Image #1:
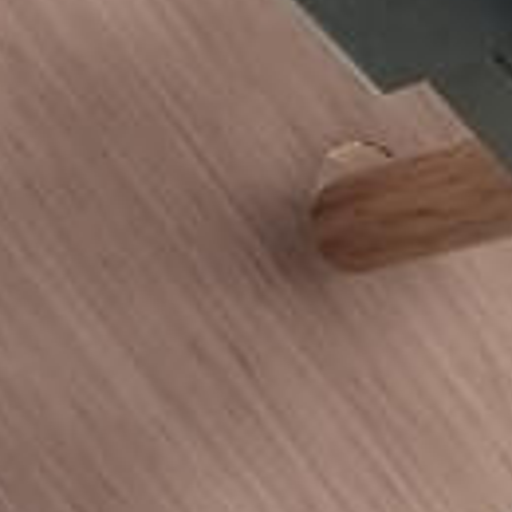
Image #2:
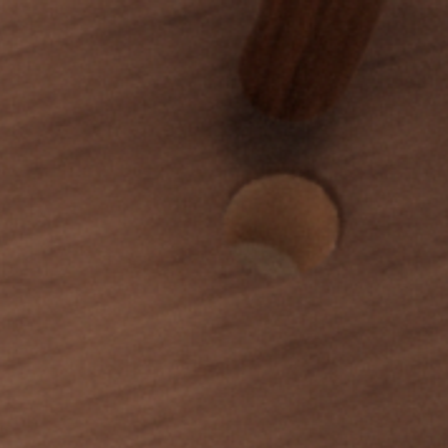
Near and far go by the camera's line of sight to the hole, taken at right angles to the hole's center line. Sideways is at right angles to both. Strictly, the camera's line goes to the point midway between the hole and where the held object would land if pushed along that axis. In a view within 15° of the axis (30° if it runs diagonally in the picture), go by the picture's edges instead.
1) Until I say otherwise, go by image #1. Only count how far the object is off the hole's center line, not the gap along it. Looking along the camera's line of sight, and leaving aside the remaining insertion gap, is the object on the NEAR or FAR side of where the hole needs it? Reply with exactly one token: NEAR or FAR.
NEAR
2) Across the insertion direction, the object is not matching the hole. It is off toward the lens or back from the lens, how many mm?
Toward the lens, 8.2 mm.
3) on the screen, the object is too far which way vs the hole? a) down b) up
a
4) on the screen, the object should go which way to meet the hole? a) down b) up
b
